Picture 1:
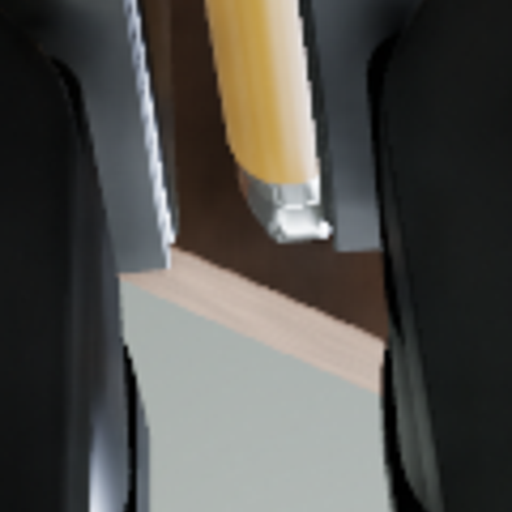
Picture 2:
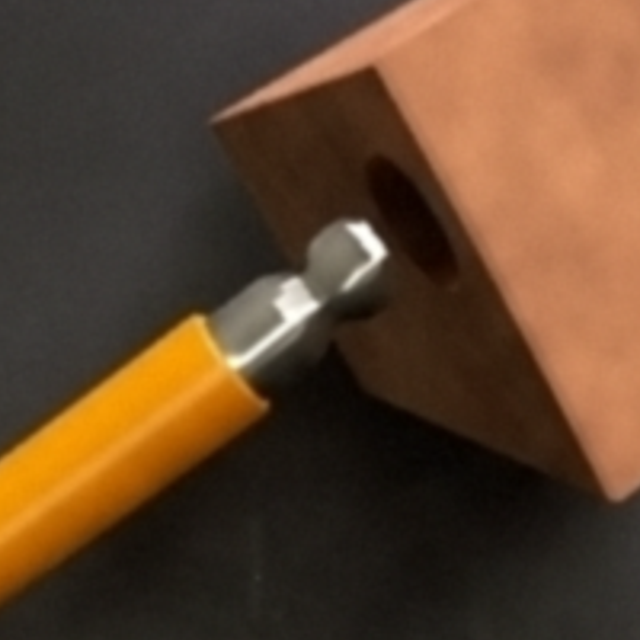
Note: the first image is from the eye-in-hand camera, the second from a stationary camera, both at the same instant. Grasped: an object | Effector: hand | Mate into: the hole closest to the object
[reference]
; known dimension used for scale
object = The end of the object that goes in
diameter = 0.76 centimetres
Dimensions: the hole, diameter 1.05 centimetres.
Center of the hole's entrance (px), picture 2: [410, 222]
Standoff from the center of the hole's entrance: 3.3 mm
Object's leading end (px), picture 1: [298, 206]

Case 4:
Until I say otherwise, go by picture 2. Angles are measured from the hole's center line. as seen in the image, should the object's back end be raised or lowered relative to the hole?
it should be raised.

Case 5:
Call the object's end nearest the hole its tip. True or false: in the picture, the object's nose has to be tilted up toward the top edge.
False
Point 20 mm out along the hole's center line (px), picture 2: [147, 388]
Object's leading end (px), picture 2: [384, 246]
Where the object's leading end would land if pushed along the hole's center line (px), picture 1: [299, 214]
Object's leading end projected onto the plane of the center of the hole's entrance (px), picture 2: [428, 217]
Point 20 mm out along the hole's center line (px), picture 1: [313, 106]

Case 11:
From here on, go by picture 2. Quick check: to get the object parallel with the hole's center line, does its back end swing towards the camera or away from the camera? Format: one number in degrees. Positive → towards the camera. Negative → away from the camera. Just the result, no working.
14

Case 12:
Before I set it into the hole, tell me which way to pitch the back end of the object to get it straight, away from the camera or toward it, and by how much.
Toward the camera by 14°
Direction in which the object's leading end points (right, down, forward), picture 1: [-0.02, 0.46, 0.89]
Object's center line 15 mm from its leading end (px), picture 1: [287, 106]

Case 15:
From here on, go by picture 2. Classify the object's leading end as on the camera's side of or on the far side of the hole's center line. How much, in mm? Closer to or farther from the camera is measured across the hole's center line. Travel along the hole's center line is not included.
3.6 mm to the camera's side

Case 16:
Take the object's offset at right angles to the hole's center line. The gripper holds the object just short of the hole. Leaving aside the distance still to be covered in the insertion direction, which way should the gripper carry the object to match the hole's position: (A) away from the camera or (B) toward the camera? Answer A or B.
A
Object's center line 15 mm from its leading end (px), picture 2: [191, 392]
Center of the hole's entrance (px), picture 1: [317, 162]

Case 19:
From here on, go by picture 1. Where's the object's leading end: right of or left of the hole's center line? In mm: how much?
1.1 mm left

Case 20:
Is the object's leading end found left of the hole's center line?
Yes
